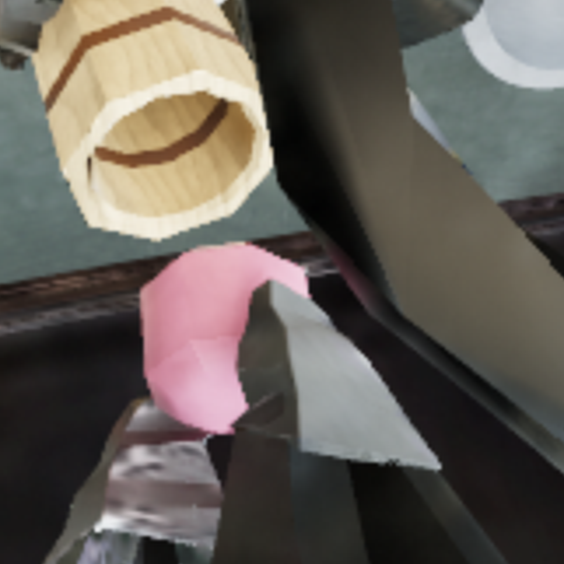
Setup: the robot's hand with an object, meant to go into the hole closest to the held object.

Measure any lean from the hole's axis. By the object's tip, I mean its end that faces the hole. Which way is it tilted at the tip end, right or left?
right
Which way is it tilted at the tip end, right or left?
right
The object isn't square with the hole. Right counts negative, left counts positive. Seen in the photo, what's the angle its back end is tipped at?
12°
